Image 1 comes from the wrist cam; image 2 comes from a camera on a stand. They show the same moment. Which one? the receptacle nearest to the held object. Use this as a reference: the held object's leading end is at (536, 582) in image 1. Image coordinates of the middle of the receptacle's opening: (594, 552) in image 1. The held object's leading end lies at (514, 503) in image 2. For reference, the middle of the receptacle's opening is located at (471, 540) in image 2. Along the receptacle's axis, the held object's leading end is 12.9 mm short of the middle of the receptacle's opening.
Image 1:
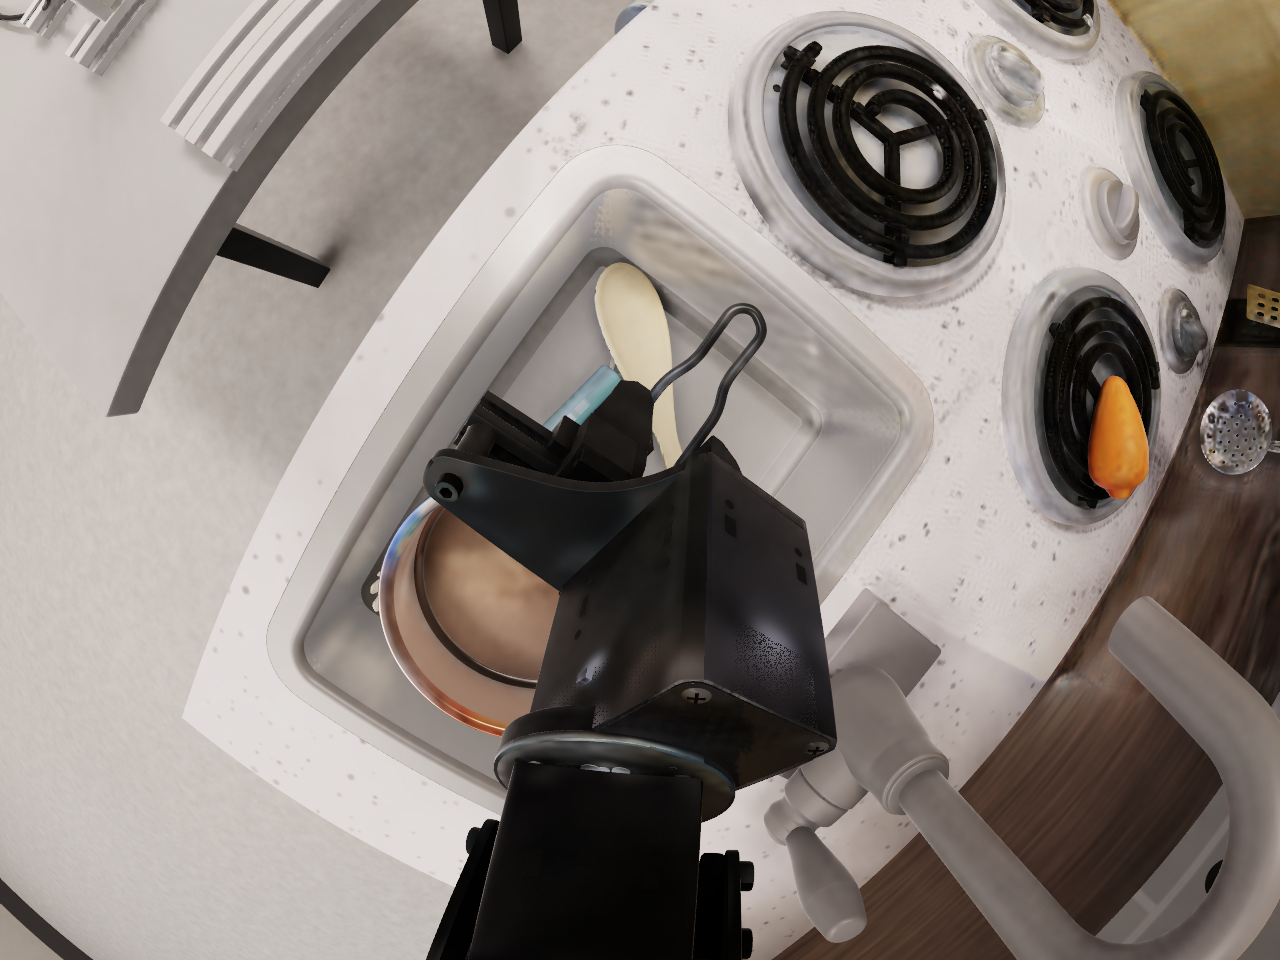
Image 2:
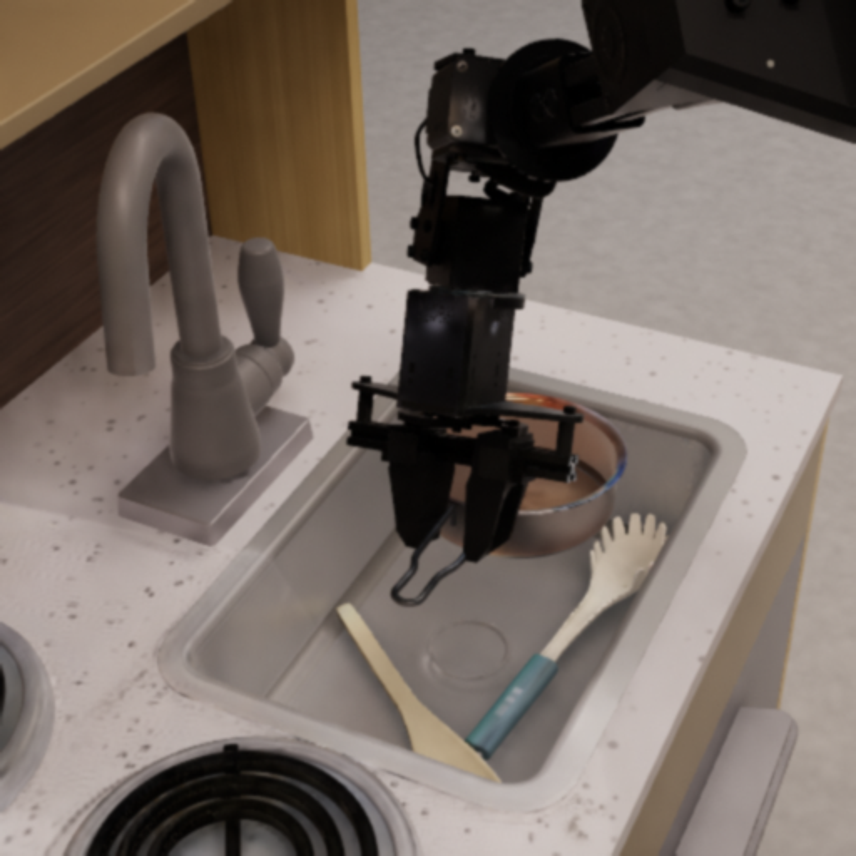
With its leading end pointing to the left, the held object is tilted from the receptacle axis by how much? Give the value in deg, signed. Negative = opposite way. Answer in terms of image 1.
-1

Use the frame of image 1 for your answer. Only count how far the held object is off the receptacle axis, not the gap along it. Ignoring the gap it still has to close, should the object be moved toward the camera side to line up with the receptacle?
Yes

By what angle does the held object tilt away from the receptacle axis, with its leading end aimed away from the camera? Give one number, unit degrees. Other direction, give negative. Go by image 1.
-5
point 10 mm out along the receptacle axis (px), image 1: (595, 560)
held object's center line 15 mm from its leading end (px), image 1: (533, 601)
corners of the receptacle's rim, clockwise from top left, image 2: (430, 360), (726, 437), (530, 795), (170, 663)
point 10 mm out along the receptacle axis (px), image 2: (471, 524)
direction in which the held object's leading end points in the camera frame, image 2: [0.01, 0.85, 0.53]
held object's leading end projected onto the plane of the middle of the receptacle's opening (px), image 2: (514, 524)
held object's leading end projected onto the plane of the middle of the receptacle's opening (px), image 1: (538, 570)
